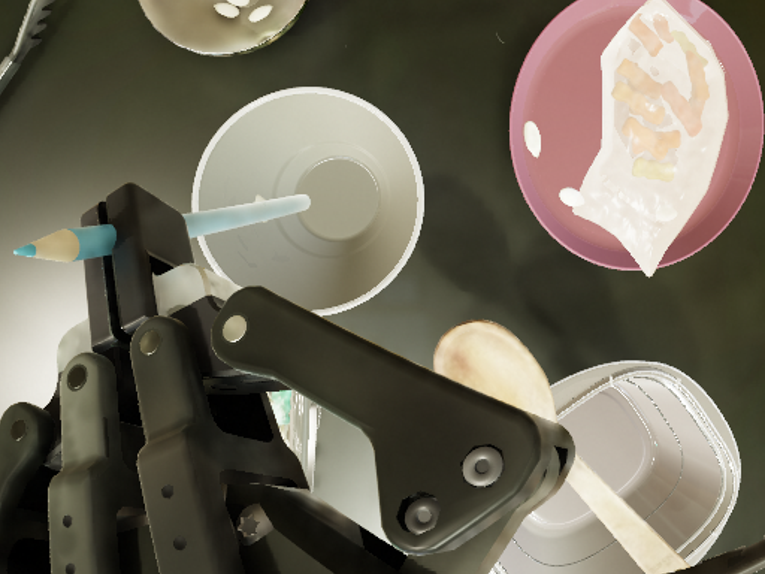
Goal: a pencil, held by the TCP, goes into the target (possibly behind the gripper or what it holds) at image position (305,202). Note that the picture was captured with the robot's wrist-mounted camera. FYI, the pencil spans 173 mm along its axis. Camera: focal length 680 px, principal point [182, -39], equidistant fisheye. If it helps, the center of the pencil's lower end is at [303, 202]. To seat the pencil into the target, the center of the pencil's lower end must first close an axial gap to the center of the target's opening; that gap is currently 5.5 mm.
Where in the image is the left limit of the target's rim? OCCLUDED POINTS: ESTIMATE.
[196, 204]

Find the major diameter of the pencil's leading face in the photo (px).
16 px

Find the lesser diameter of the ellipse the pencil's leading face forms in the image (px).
16 px

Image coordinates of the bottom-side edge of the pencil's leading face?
[303, 210]

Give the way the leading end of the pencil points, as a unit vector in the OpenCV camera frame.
[0.46, 0.26, 0.85]

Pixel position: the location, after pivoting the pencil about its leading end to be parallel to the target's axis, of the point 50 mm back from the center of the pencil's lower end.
[283, 204]

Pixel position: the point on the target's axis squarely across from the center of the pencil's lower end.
[303, 202]

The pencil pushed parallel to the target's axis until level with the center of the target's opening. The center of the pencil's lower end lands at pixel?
[305, 202]

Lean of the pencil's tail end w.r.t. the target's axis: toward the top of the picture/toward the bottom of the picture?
down

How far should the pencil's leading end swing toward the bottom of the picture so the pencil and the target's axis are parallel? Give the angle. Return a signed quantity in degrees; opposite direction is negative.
3

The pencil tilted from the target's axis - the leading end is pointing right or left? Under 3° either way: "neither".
right

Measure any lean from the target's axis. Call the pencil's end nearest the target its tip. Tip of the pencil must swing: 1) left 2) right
1

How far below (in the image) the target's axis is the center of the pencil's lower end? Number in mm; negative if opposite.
0.0
